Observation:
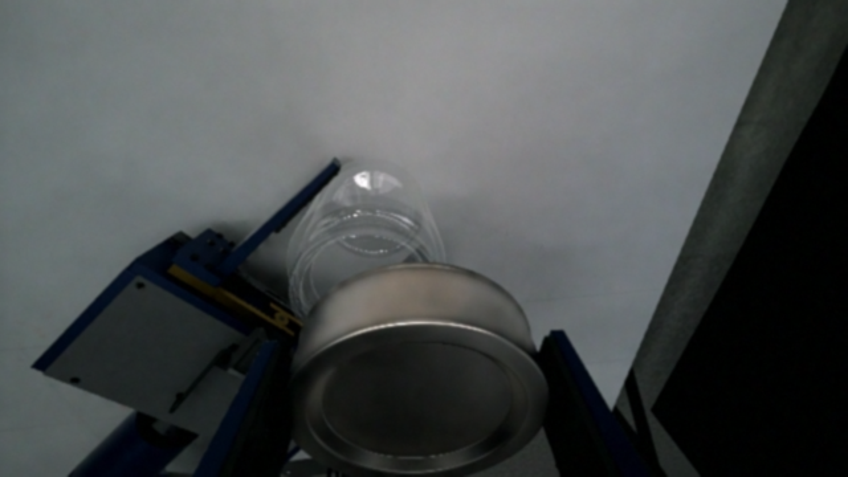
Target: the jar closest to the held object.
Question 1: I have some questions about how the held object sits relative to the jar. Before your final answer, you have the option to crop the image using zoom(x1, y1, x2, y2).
zoom(190, 27, 640, 477)
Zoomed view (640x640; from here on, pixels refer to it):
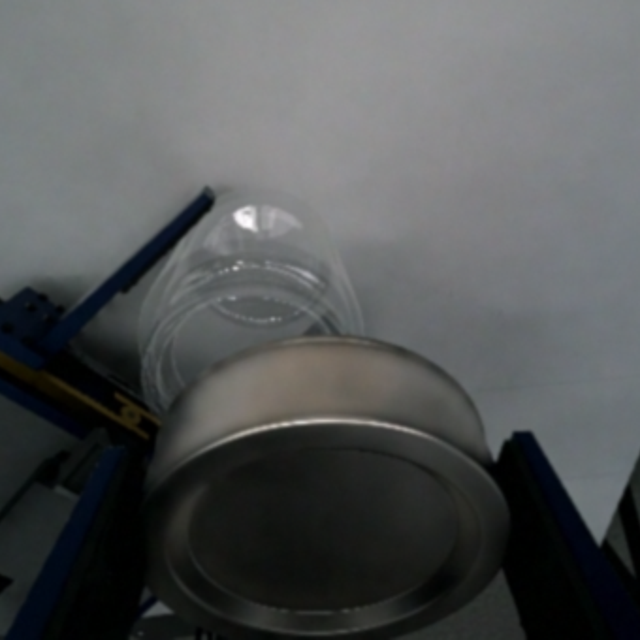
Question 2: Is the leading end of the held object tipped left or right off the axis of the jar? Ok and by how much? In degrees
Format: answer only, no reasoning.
4 degrees right
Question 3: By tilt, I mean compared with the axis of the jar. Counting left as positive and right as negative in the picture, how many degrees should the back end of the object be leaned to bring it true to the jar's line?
-4°
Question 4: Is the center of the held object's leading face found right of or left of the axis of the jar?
right
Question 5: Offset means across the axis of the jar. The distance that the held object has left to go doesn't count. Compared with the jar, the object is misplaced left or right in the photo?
Right
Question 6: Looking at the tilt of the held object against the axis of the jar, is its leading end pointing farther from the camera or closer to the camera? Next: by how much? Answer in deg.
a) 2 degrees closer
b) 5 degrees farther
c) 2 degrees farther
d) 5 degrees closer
a
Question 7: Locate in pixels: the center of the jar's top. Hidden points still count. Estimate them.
(251, 388)
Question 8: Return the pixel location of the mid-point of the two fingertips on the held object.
(323, 480)
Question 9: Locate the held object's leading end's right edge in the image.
(480, 467)
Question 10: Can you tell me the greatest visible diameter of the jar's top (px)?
214
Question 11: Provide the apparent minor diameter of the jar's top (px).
169
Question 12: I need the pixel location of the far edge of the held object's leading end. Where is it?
(318, 561)
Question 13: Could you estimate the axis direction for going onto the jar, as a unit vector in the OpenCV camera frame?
[-0.12, -0.44, 0.89]
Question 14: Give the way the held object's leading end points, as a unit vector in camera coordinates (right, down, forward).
[-0.04, -0.48, 0.88]
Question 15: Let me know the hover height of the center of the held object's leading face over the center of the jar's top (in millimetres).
31
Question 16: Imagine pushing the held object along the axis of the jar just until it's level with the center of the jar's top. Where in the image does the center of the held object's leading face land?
(313, 384)
